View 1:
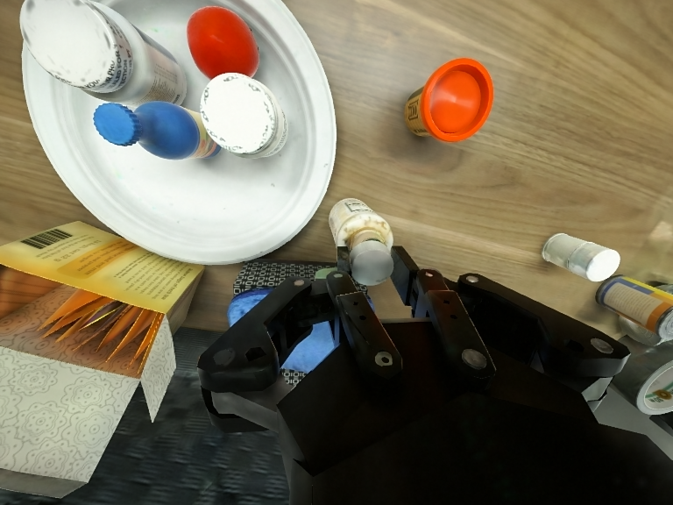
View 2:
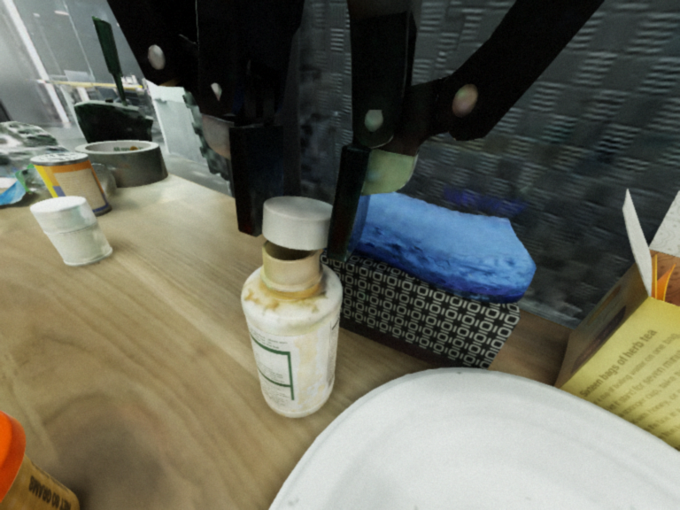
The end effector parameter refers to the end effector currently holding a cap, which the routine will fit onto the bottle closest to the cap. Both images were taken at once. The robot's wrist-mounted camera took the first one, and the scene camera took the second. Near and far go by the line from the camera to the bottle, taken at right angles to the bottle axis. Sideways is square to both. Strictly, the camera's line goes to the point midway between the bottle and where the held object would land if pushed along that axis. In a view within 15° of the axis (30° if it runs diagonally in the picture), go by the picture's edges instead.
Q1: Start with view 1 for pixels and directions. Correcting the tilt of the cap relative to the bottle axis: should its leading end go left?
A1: Yes

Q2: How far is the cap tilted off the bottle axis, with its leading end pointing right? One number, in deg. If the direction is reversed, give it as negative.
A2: 7

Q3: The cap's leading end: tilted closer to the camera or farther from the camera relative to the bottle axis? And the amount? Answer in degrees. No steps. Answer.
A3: Closer, 6 deg

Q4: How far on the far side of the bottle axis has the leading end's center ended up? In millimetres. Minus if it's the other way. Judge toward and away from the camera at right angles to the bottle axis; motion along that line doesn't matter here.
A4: 1.0

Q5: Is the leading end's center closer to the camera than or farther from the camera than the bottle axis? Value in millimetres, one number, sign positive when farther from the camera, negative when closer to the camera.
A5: 1.0
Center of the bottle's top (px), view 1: [371, 252]
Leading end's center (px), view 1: [369, 259]
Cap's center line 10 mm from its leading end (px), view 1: [371, 267]
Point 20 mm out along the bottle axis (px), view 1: [379, 265]
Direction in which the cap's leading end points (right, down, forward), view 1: [-0.06, -0.50, 0.87]
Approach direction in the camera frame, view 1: [-0.11, -0.36, 0.93]
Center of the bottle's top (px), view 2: [290, 246]
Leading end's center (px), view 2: [300, 234]
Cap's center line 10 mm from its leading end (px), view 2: [302, 209]
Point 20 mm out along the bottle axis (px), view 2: [288, 195]
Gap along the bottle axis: 4.3 mm
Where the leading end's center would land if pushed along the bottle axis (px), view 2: [300, 244]
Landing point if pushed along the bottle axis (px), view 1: [367, 256]
